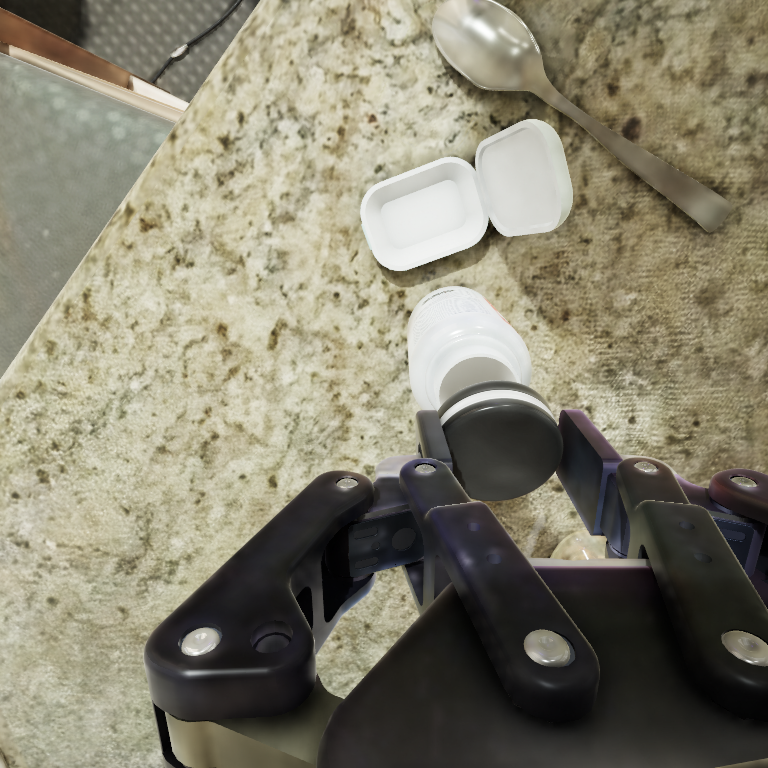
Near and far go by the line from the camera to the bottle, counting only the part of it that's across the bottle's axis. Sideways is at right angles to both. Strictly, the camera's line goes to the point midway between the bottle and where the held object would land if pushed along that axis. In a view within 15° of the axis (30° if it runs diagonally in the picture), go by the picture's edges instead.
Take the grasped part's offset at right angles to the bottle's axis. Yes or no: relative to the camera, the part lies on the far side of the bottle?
Yes
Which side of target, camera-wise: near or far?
Far.
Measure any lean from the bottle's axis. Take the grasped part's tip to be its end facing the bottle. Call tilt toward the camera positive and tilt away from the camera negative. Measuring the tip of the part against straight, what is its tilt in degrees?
+14°
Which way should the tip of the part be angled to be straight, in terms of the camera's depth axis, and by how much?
Away from the camera, 14°
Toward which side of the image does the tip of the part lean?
Right
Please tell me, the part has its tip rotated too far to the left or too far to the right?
Too far to the right.
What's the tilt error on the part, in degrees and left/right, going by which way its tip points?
5° right
